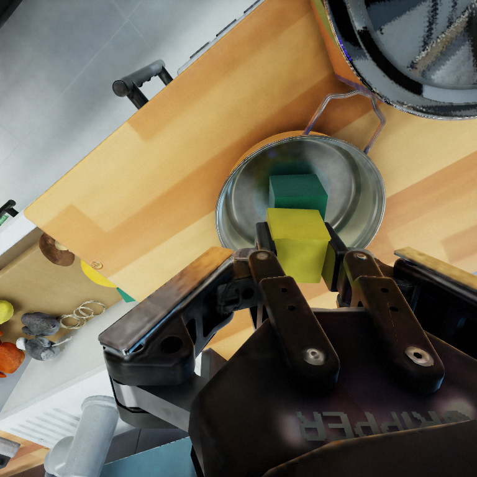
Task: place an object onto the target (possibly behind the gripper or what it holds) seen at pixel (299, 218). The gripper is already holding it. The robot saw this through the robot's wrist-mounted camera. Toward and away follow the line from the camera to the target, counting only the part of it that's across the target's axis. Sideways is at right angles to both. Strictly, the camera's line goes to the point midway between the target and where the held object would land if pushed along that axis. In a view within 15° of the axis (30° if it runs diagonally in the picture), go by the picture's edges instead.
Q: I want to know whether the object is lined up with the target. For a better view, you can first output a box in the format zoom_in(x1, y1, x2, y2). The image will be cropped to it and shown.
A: zoom_in(220, 150, 350, 280)
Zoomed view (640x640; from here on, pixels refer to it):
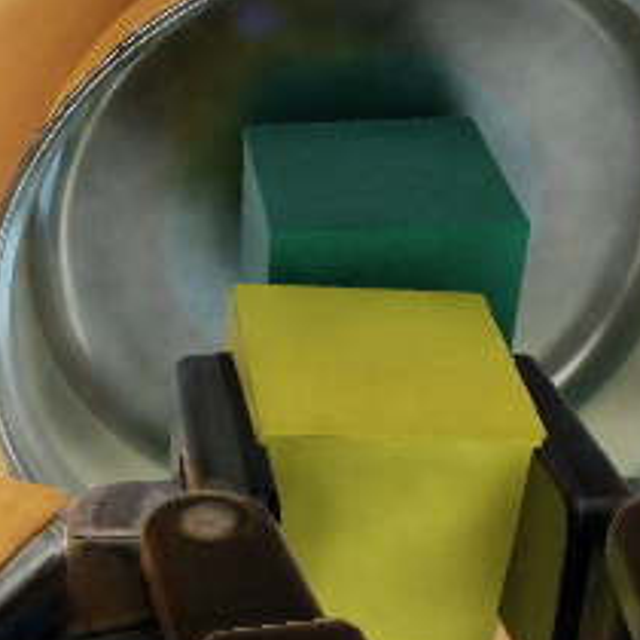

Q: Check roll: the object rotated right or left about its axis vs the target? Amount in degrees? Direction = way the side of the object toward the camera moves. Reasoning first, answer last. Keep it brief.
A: Across its leading end, its midline runs from [216, 387] to [457, 396]
Matched to the target, that would run from [216, 397] to [459, 386]
So it's rolled about 6° right
Final answer: right, 6°

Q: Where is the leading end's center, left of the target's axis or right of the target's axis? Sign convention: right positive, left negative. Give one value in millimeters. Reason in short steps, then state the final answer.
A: Leading end at [337, 391], target at [391, 338]
Gap along the axis ≈ 3.6 mm
Pushed straight on, it lands at [333, 375]
Its miss has a component of 66.0 px left
Scale that way ≈ 8.48 px/mm
Offset = 66.0 / 8.48 = 7.8 mm
Final answer: -7.8

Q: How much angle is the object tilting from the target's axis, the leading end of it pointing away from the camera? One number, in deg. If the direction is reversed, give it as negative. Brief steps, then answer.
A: Leading end at [337, 391]
20 mm back along its center line: [366, 496]
If it were straight, that would be at [365, 495]
The difference has a component of 0.8 px away from the camera
At about 7.2 px/mm, that's 0.8 / 7.2 = 0.1 mm
Its tail end leans asin(0.1 / 20) = 0° that way
Final answer: 0

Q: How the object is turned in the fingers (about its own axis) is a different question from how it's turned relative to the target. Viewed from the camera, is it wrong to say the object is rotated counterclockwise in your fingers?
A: Yes

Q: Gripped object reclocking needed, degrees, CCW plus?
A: +3°

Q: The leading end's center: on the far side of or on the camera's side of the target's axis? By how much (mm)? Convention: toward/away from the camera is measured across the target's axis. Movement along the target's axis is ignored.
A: far side, 2.6 mm

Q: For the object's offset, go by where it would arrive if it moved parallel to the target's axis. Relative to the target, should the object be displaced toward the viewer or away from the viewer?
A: Toward the viewer
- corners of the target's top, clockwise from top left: [269, 232], [534, 220], [501, 434], [261, 444]
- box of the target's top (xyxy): [261, 220, 534, 444]
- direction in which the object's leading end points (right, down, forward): [-0.02, -0.59, 0.81]
